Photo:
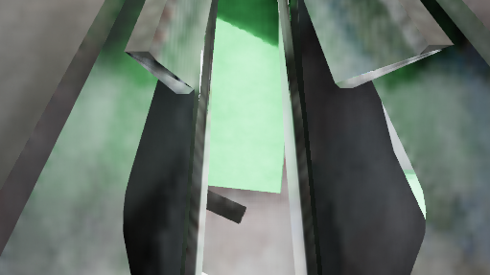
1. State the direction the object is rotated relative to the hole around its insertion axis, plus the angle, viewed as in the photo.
counterclockwise, 13°
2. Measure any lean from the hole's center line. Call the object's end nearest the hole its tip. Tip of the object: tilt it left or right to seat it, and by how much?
Left by 13°
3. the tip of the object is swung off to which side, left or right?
right
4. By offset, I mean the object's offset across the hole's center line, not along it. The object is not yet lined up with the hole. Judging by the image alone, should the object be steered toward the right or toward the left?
Toward the left
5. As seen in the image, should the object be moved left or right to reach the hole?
Left
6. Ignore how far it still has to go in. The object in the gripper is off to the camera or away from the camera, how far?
To the camera, 1.5 mm.
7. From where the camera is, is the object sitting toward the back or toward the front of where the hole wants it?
front
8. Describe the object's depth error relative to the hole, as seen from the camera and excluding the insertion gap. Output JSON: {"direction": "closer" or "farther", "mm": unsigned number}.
{"direction": "closer", "mm": 1.5}
